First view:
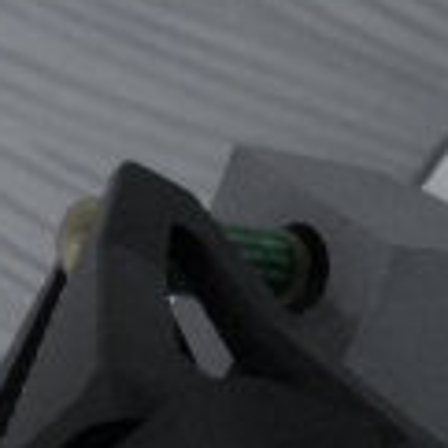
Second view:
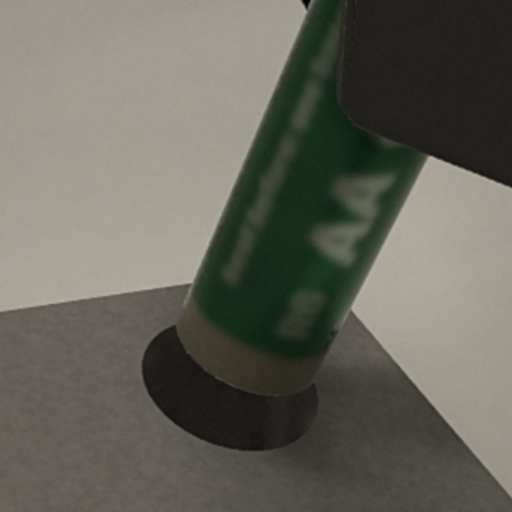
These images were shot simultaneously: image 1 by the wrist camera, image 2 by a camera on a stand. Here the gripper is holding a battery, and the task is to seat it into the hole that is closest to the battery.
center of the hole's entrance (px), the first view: (294, 269)
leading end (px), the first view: (281, 268)
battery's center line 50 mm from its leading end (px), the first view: (80, 240)
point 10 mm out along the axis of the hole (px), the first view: (254, 264)
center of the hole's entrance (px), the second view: (231, 381)
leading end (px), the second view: (243, 353)
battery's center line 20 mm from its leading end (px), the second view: (328, 171)
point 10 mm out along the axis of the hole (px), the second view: (261, 303)
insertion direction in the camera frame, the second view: [-0.29, 0.76, 0.58]
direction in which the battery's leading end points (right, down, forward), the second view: [-0.37, 0.81, 0.44]
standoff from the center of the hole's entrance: 3.7 mm
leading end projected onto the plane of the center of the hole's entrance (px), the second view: (233, 380)
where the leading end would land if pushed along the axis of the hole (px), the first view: (295, 269)

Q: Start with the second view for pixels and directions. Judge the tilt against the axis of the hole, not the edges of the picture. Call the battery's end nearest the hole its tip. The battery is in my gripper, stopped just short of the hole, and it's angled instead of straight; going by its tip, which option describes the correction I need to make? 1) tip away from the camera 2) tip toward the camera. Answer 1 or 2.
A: 1

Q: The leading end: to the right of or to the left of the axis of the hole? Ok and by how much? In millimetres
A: right, 0.1 mm

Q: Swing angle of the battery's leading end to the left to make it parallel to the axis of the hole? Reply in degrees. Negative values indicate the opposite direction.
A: -3

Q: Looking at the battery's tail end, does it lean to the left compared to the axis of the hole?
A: no
